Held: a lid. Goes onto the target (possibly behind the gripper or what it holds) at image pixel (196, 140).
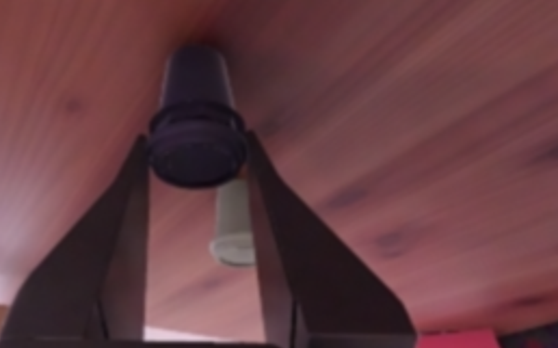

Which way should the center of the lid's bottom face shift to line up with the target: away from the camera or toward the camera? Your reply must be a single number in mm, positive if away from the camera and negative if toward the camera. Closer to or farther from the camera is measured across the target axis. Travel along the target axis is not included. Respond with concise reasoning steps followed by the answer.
Leading end at (195, 150), target at (196, 140)
Gap along the axis ≈ 5.7 mm
Pushed straight on, it lands at (195, 137)
Its miss has a component of 3.5 px toward the camera
Scale that way ≈ 1.58 px/mm
Offset = 3.5 / 1.58 = 2.2 mm
So: 2.2
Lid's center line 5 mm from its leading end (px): (196, 162)
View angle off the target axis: 55°
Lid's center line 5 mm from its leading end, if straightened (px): (196, 162)
